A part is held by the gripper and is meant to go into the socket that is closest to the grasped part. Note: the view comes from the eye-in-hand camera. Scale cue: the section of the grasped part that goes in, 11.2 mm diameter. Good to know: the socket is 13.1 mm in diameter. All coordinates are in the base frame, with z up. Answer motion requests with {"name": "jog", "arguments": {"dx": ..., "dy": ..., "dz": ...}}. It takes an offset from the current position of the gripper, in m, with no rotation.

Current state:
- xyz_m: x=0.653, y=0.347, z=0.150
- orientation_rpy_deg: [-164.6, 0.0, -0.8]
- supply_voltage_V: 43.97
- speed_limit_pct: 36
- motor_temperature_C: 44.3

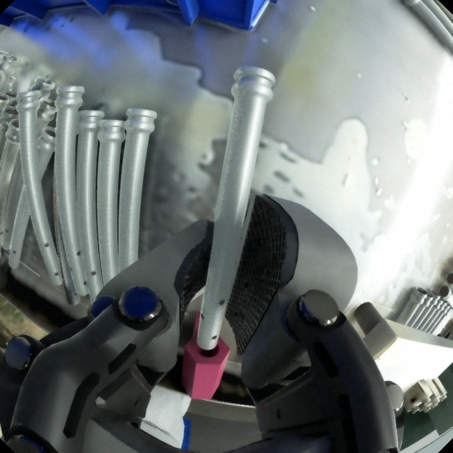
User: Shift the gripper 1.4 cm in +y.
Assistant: {"name": "jog", "arguments": {"dx": 0.000, "dy": 0.014, "dz": 0.000}}
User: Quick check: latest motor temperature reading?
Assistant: 44.3 C
